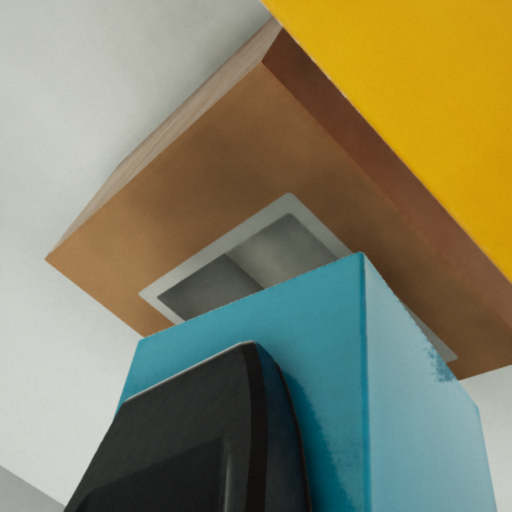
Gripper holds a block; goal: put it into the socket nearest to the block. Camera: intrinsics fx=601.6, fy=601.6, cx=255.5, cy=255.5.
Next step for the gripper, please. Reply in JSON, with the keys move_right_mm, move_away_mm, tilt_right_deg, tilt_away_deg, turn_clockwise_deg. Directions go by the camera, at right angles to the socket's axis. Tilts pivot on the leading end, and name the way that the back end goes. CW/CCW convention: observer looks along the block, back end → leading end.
{"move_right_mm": -6.2, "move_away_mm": 14.1, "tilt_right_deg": -10, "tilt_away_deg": 2, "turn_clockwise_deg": -12}

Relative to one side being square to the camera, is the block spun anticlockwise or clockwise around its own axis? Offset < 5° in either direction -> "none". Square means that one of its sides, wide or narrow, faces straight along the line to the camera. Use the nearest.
anticlockwise
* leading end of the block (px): (310, 373)
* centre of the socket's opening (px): (288, 323)
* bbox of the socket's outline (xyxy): [155, 211, 436, 405]
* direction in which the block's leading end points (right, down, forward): [0.11, -0.68, 0.73]

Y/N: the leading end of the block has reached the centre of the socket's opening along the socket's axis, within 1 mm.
no
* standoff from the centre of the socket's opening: 19.7 mm
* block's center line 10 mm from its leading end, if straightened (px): (295, 427)
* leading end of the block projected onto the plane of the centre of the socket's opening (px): (333, 286)
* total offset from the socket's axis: 15.4 mm
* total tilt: 10°
